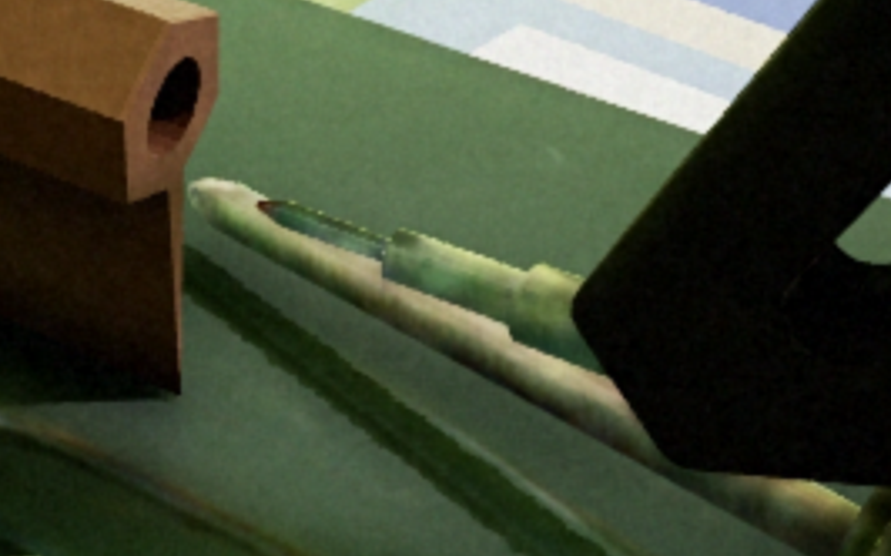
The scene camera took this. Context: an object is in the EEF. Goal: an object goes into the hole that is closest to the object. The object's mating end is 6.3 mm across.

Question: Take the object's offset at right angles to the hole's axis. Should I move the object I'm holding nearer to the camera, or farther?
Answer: I should move it nearer.
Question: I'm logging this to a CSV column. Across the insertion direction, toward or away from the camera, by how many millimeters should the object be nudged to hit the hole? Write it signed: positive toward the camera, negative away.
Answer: 1.2
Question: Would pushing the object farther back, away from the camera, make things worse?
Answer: Yes
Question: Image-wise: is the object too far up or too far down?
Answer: Too far down
